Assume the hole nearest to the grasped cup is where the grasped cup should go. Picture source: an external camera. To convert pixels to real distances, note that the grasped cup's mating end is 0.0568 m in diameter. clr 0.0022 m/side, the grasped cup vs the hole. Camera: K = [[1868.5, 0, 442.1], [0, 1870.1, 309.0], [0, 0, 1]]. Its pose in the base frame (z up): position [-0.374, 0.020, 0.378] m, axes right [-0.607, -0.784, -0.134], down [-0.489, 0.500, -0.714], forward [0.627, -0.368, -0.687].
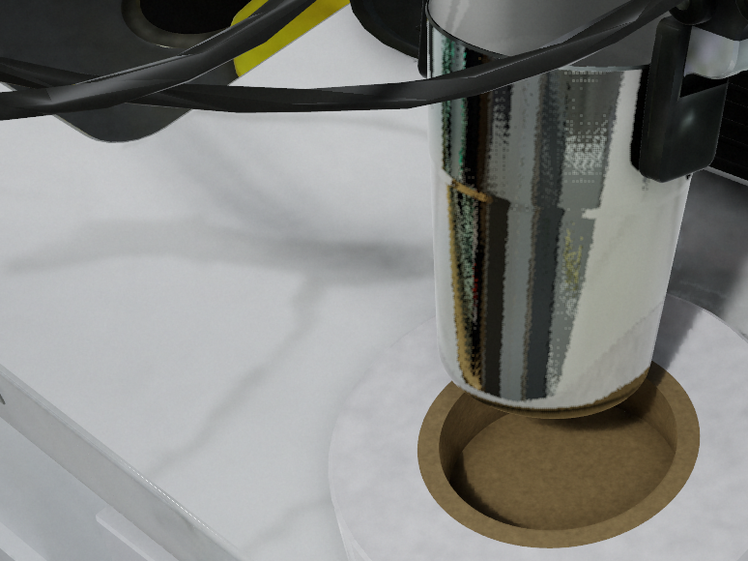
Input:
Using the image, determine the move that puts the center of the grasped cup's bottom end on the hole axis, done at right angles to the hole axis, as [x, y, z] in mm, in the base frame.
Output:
[-13.3, 7.2, 0.0]
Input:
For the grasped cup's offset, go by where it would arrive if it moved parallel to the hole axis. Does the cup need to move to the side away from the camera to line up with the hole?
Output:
No
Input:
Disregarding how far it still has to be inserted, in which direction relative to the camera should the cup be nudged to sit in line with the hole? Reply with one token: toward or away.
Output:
toward
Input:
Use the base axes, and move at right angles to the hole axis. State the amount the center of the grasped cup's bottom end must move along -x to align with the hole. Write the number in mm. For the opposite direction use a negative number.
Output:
13
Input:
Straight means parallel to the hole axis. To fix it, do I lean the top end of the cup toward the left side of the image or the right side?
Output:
Left side
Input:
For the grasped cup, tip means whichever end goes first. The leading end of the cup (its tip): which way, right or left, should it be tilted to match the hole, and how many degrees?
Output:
Right, 11°
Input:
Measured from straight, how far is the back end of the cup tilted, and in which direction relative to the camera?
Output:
14°, away from the camera
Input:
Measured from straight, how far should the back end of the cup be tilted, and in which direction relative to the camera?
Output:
14°, toward the camera
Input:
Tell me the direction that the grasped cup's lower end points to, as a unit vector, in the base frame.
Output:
[-0.09, 0.28, -0.95]
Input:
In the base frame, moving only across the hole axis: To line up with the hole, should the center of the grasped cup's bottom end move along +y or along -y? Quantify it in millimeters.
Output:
+y, 7 mm
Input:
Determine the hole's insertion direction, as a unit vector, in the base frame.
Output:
[0.00, 0.00, -1.00]
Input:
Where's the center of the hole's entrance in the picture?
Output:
x=557, y=438
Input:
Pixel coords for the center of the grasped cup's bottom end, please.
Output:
x=542, y=373
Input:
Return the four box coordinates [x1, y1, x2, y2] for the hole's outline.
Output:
[439, 353, 677, 530]
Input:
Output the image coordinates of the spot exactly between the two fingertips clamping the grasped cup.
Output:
x=558, y=145
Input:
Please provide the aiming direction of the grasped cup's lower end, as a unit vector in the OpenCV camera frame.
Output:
[-0.04, 0.87, 0.50]
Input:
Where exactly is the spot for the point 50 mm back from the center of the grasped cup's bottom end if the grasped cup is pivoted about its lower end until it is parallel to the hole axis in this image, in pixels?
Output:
x=521, y=229
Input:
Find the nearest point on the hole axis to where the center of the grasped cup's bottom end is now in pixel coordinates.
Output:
x=554, y=414
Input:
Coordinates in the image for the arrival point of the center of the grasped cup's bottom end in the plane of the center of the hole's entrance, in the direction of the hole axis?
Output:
x=545, y=396
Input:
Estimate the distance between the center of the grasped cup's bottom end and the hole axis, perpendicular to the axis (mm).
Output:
15 mm
